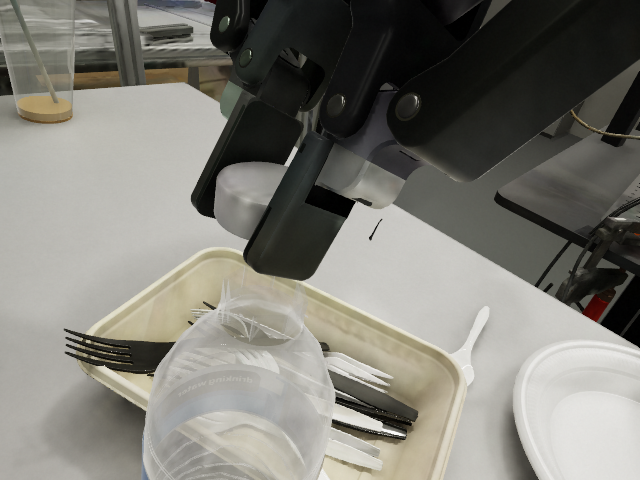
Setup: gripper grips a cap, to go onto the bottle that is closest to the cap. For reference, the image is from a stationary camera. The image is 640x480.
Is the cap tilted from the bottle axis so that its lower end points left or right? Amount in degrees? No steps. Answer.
1 degree right
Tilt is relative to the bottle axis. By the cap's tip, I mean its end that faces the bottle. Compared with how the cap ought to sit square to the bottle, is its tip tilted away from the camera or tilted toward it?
Toward it
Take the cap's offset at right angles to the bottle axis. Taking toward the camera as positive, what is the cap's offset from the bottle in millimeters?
-16.9 mm
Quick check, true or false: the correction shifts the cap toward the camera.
True
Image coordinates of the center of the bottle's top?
(266, 290)
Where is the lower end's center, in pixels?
(265, 218)
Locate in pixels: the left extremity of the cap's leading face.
(214, 210)
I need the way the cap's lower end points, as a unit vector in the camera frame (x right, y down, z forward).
[-0.19, 0.85, 0.49]
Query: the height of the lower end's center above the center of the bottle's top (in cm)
1.23
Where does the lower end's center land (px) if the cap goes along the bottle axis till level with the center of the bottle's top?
(259, 252)
